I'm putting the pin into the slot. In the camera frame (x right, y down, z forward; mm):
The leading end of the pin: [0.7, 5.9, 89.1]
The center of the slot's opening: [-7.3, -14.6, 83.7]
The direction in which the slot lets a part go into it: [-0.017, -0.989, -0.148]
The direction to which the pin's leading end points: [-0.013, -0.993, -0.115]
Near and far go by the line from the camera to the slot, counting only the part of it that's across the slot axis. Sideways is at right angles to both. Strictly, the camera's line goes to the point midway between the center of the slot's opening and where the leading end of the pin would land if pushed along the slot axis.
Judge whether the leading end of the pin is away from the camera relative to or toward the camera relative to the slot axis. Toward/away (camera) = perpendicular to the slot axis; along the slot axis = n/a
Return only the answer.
Away
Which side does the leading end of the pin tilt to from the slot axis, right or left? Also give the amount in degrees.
0°
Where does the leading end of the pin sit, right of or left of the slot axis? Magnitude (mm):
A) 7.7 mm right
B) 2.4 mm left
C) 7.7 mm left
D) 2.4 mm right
A
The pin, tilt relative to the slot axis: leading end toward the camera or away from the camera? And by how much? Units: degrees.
Away, 2°
